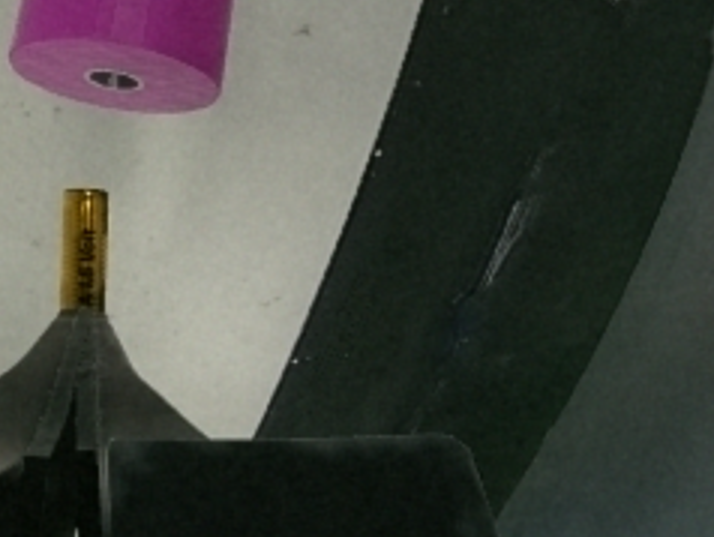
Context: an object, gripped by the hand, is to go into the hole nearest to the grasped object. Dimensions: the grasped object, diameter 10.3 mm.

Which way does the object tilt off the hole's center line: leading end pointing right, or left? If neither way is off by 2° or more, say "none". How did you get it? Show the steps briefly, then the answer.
Leading end at [86, 190]
20 mm back along its center line: [83, 280]
If it were straight, that would be at [70, 279]
The difference has a component of 13.0 px right
At about 4.57 px/mm, that's 13.0 / 4.57 = 2.8 mm
Its tail end leans asin(2.8 / 20) = 8° that way, so its leading end points left
Answer: Left

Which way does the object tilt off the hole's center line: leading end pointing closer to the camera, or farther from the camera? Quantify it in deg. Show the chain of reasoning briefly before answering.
If it were straight, the object would be seen about 81° from end-on
It's seen about 85° from end-on
Its tail end leans 85 - 81 = 4° farther from the camera, so its leading end points closer to the camera
Answer: Closer, 4°

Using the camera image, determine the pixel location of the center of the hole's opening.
[113, 80]

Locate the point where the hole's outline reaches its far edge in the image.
[112, 88]

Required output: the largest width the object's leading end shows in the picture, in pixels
46 px

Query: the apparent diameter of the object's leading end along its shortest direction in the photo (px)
4 px

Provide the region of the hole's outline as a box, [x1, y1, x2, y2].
[88, 71, 139, 89]

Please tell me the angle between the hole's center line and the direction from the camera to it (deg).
72°

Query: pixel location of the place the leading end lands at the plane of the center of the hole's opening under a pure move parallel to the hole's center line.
[108, 67]

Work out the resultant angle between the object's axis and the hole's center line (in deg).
9°
